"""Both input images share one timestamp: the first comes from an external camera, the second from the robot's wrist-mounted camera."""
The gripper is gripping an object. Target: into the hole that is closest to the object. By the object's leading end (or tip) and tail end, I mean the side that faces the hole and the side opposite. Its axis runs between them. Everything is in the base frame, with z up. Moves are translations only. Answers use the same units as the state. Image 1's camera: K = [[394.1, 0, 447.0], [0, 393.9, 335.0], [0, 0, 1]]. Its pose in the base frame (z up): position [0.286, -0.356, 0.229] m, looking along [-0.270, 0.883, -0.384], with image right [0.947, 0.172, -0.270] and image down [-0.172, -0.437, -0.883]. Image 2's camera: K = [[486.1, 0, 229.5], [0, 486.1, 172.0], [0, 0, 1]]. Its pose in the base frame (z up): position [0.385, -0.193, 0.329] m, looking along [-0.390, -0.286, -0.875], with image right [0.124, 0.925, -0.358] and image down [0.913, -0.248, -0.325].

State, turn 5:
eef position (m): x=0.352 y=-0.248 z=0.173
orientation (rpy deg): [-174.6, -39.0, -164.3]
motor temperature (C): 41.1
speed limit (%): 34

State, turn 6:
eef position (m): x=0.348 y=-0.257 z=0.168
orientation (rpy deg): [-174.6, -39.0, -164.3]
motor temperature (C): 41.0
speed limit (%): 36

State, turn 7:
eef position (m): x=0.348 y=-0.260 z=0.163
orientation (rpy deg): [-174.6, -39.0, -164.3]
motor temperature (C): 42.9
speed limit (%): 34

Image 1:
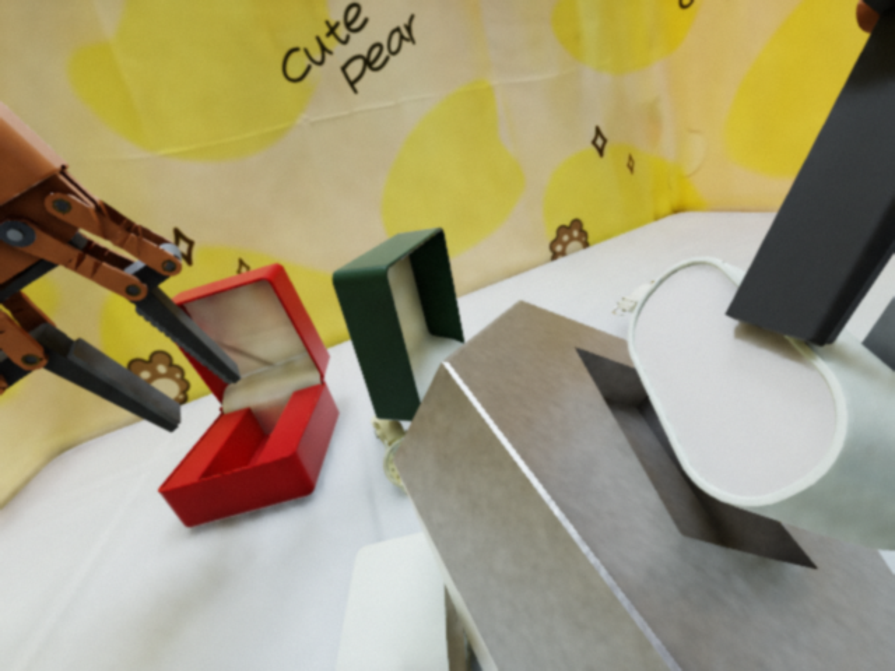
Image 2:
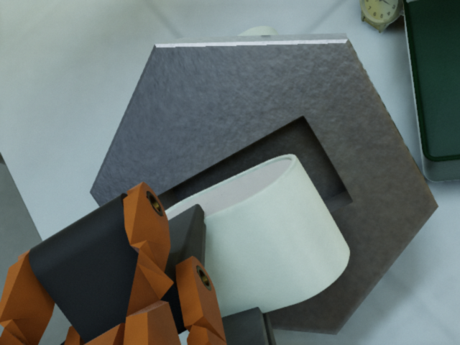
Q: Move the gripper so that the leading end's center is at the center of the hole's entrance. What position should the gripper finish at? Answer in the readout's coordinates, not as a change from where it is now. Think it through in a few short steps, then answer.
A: Now at x=0.348 y=-0.260 z=0.163
Move by x=-0.010 y=0.001 z=-0.002
x: 0.348 - 0.010 = 0.338
y: -0.260 + 0.001 = -0.259
z: 0.163 - 0.002 = 0.161
So: x=0.338 y=-0.259 z=0.161
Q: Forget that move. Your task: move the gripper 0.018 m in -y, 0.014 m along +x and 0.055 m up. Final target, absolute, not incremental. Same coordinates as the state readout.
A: x=0.362 y=-0.278 z=0.218
